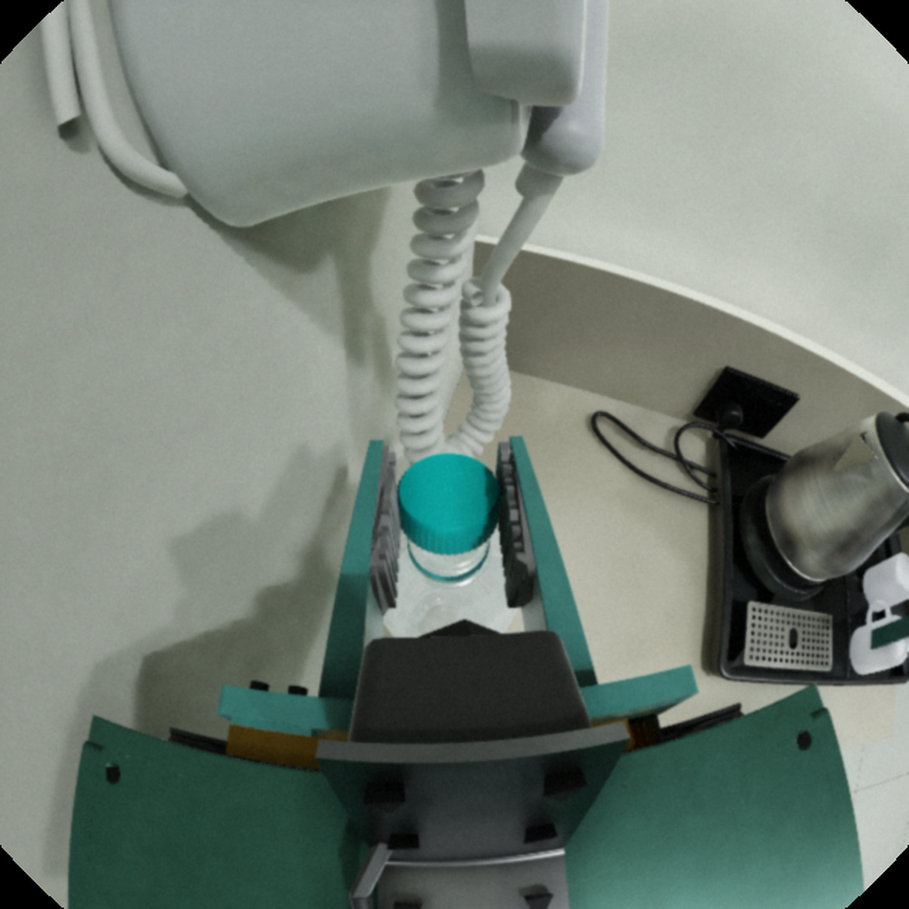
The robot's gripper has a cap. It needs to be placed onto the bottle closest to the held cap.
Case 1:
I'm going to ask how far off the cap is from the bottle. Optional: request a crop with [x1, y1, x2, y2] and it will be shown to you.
[360, 460, 530, 630]
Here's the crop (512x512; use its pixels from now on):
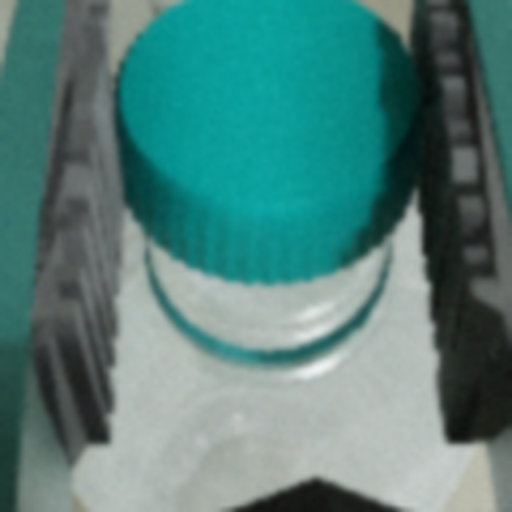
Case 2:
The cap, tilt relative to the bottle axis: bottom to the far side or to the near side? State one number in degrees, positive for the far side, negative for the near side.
-14
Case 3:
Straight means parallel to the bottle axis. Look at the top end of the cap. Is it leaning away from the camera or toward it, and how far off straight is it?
Away from the camera, 14 degrees
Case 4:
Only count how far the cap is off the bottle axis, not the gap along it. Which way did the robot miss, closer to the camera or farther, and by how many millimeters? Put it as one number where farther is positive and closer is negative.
+1.8 mm
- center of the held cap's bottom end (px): (268, 157)
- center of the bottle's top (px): (269, 208)
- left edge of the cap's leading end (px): (118, 154)
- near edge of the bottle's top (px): (265, 328)
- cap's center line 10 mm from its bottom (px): (268, 96)
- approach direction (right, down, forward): [-0.02, 0.52, 0.85]
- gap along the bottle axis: 10.2 mm
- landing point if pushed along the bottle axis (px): (267, 193)
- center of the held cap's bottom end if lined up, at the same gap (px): (270, 173)
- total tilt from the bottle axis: 14°
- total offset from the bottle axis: 1.8 mm
